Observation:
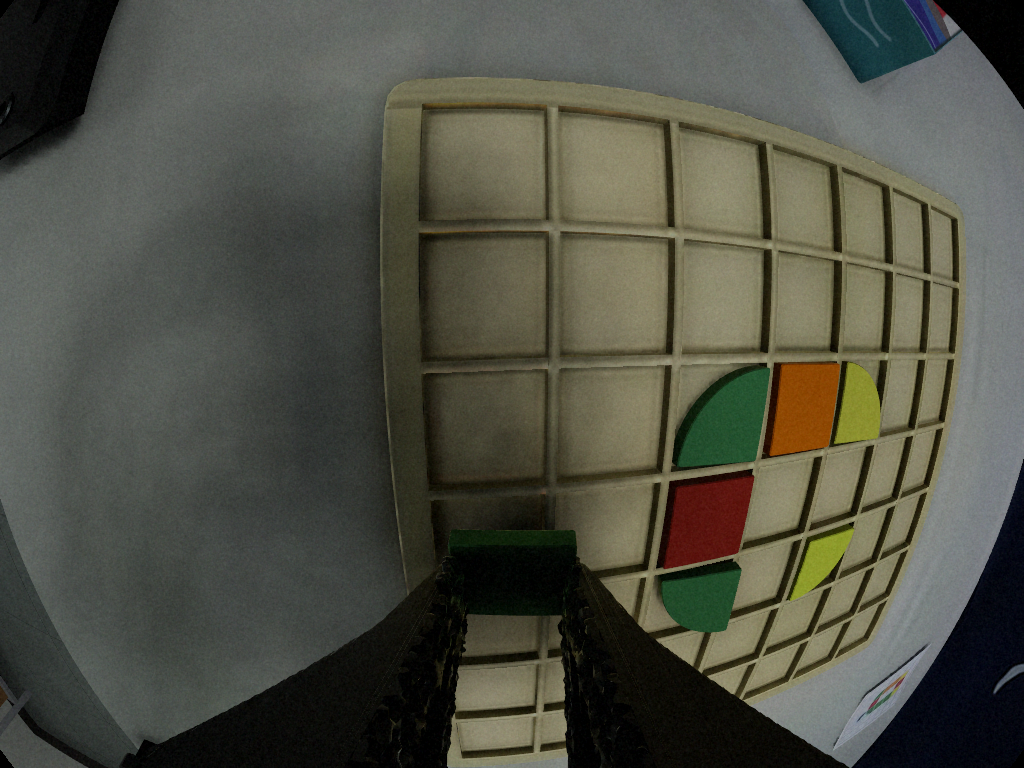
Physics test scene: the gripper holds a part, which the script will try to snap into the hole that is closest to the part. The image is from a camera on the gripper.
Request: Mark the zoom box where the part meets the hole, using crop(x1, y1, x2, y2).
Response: crop(310, 430, 570, 690)
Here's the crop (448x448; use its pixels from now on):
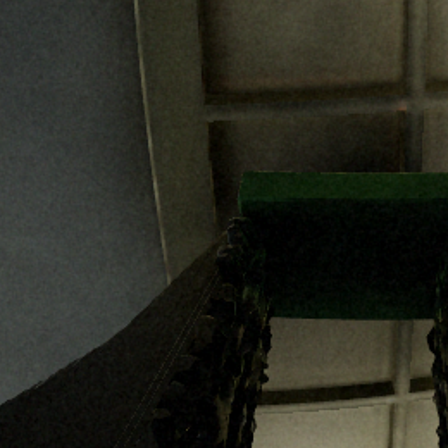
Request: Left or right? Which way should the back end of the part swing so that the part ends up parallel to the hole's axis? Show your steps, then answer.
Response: Leading end at (352, 238)
10 mm back along its center line: (349, 300)
If it were straight, that would be at (362, 285)
The difference has a component of 15.3 px left
At about 8.33 px/mm, that's 15.3 / 8.33 = 1.8 mm
Its back end leans asin(1.8 / 10) = 10° that way, so its leading end points right
Answer: right
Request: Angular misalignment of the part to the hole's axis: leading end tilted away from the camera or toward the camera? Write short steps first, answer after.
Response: If it were straight, the part would be seen about 36° from end-on
It's seen about 51° from end-on
Its back end leans 51 - 36 = 15° away from the camera, so its leading end points toward the camera
Answer: toward
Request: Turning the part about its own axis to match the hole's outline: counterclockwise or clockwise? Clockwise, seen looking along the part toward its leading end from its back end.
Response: clockwise
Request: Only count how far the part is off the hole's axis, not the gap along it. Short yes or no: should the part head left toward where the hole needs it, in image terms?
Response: Yes
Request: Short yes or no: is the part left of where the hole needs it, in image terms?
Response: No
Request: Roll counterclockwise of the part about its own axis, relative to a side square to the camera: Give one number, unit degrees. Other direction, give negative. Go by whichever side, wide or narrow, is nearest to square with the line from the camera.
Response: 3
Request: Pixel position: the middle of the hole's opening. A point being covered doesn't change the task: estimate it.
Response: (308, 201)
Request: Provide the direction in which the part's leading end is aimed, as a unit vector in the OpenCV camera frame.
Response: [0.04, -0.45, 0.89]
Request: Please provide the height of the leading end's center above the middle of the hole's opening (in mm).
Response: 10.1 mm
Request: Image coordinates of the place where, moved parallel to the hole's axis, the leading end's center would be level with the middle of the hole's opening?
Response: (343, 198)
